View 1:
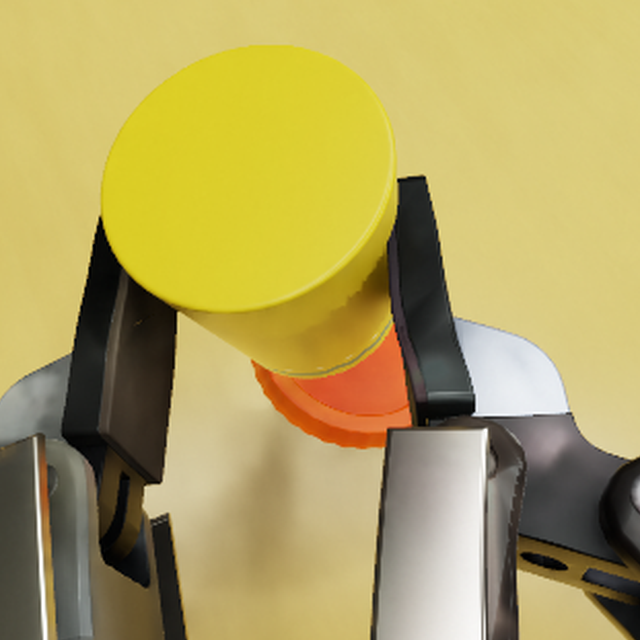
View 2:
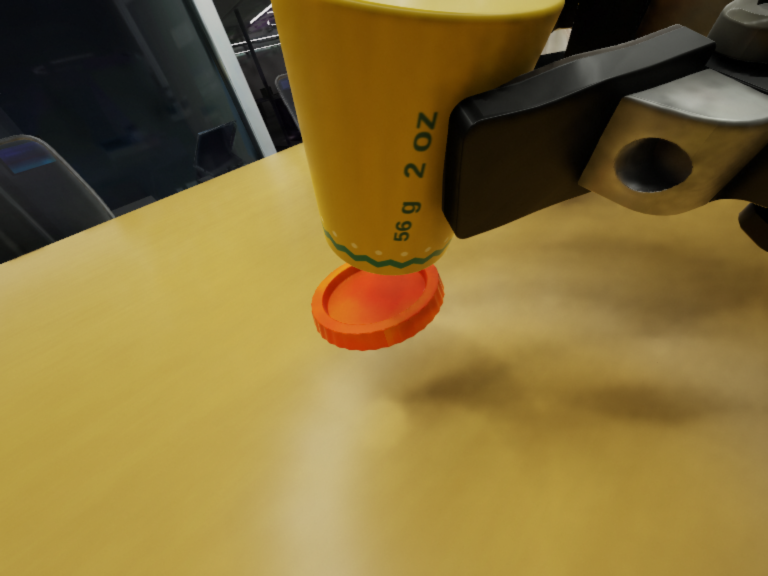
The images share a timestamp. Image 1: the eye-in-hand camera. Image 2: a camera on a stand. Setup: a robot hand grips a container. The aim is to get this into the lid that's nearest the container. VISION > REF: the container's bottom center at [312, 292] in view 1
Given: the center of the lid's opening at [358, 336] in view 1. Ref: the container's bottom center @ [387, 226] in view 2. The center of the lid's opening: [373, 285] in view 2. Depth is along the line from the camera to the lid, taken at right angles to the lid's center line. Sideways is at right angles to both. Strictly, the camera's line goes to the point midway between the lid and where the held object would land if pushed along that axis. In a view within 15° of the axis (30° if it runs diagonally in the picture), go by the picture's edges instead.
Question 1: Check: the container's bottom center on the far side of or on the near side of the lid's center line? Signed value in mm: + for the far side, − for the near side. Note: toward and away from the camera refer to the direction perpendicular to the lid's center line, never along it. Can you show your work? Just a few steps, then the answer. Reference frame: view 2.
View 2: bottom at [387, 226], lid at [373, 285]
View 1: bottom at [312, 292], lid at [358, 336]
Let g be the gap along the axis, d the offset away from view 2's camera, and s the offset to the right in view 2
s ≈ 9.5 mm
In view 2 it looks 14.1 mm out along the axis: 0.82 g + 0.57 d - 0.03 s = 14.1
In view 1 it looks -11.7 mm across the axis (right is positive): 0.96 d + 0.29 s = -11.7
Solving: g = 28.0 mm, d = -15.1 mm
So: -15.1
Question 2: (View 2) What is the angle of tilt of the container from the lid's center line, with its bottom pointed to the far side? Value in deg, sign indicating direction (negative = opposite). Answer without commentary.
+20
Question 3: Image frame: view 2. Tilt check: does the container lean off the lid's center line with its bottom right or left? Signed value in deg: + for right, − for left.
-14
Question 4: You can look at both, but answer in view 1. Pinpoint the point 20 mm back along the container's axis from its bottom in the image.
[289, 252]
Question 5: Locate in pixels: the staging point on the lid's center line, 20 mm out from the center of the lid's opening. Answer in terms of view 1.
[380, 290]
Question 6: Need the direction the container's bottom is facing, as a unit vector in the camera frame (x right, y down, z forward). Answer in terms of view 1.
[0.23, 0.39, 0.89]
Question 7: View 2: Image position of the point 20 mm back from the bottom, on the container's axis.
[395, 158]
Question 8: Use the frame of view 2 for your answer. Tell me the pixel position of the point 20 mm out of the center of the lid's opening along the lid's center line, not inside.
[357, 238]
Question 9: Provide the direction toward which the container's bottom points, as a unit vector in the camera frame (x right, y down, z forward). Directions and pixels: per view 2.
[-0.07, 0.58, 0.81]
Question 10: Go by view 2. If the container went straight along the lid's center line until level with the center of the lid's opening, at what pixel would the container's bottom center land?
[407, 303]
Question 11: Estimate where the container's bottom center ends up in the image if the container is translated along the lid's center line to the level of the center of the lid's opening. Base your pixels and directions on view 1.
[290, 359]
